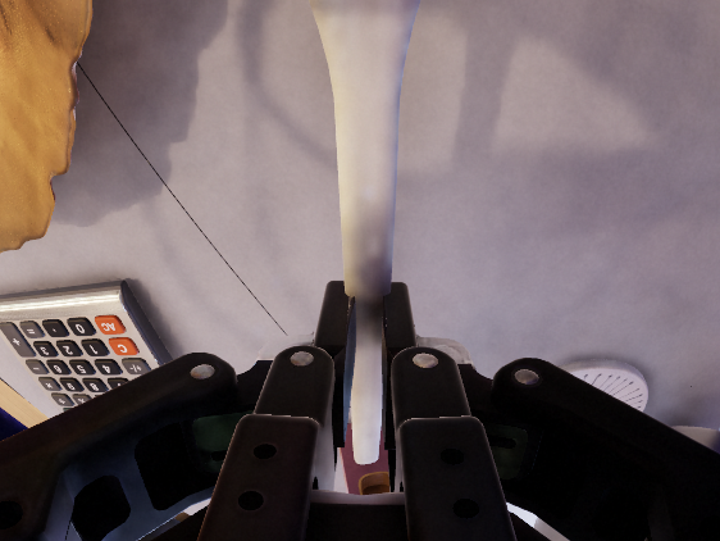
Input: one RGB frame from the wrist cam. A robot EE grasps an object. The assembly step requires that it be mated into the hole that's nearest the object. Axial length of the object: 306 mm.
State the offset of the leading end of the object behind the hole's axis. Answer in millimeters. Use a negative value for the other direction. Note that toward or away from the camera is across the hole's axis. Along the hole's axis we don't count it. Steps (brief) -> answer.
Leading end at [366, 455], hole at [377, 486]
Gap along the axis ≈ 28.5 mm
Pushed straight in, it lands at [366, 481]
Its miss has a component of 5.2 px away from the viewer
Scale that way ≈ 1.73 px/mm
Offset = 5.2 / 1.73 = 3.0 mm
=> 3.0
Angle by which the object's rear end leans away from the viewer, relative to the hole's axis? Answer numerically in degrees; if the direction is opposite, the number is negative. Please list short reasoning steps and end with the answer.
Leading end at [366, 455]
50 mm back along its center line: [365, 408]
If it were straight, that would be at [364, 395]
The difference has a component of 12.7 px toward the viewer
At about 2.14 px/mm, that's 12.7 / 2.14 = 5.9 mm
Its rear end leans asin(5.9 / 50) = 7° that way, so its leading end points away from the viewer
=> -7
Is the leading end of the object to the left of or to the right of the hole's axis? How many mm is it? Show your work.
Leading end at [366, 455], hole at [377, 486]
Gap along the axis ≈ 28.5 mm
Pushed straight in, it lands at [366, 481]
Its miss has a component of 11.2 px to the left
Scale that way ≈ 1.98 px/mm
Offset = 11.2 / 1.98 = 5.7 mm
=> Left, 5.7 mm
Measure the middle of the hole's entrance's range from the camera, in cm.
25.9 cm
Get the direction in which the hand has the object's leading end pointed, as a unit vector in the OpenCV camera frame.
[0.03, 0.73, 0.69]
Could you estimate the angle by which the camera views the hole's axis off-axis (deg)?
25°
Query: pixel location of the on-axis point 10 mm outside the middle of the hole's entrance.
[378, 478]
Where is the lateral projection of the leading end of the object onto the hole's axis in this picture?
[378, 461]
